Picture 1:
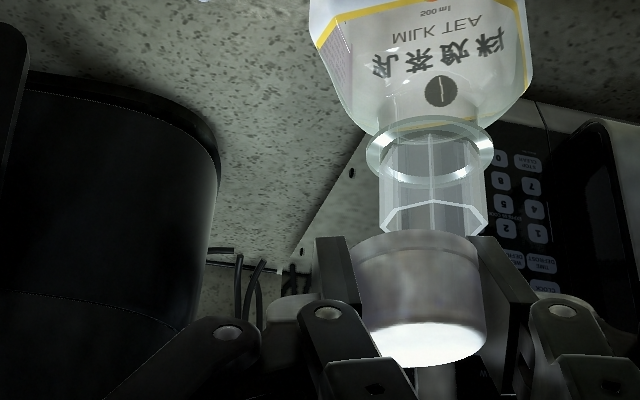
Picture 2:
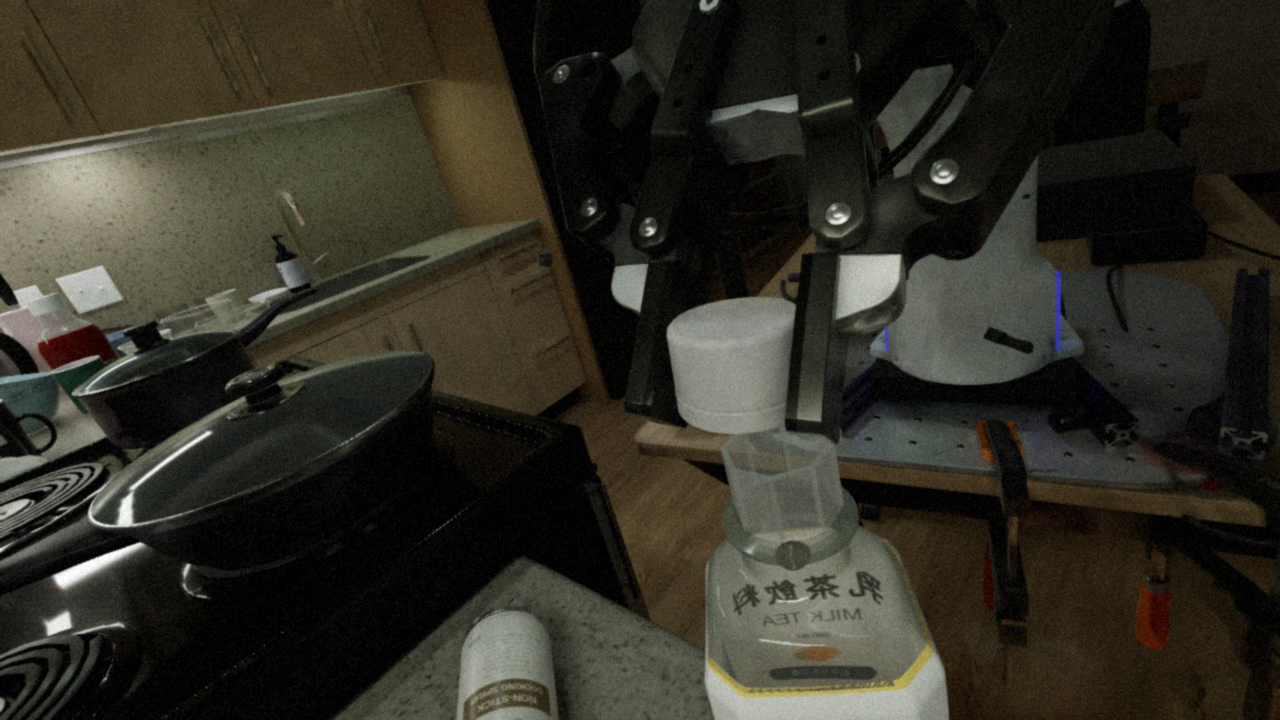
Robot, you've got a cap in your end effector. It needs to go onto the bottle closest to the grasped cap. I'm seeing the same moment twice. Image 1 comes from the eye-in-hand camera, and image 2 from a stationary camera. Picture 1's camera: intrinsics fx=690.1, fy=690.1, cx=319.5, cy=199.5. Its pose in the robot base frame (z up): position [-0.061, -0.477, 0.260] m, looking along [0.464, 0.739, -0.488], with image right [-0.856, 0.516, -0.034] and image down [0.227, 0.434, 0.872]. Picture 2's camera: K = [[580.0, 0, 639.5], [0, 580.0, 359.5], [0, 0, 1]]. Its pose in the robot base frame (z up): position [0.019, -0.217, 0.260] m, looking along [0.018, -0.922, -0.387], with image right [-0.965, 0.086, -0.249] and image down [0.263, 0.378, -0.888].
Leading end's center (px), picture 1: (409, 258)
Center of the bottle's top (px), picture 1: (433, 225)
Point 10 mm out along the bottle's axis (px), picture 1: (435, 262)
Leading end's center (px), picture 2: (744, 401)
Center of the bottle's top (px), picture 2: (775, 445)
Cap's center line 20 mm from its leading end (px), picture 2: (733, 324)
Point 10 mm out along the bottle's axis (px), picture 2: (768, 409)
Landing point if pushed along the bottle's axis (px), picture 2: (751, 437)
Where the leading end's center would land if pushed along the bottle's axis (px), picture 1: (408, 220)
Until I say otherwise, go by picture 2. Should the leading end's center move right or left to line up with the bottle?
Right
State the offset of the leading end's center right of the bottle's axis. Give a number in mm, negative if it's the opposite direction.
-5
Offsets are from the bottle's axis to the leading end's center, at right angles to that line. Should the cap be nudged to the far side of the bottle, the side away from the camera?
No
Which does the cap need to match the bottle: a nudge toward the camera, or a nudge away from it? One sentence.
It needs a nudge toward the camera.
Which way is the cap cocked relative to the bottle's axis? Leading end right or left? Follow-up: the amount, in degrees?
Left, 3°
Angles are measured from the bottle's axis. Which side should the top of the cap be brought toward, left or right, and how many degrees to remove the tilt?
Left, 3°
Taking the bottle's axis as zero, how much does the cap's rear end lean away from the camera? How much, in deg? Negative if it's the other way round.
-1
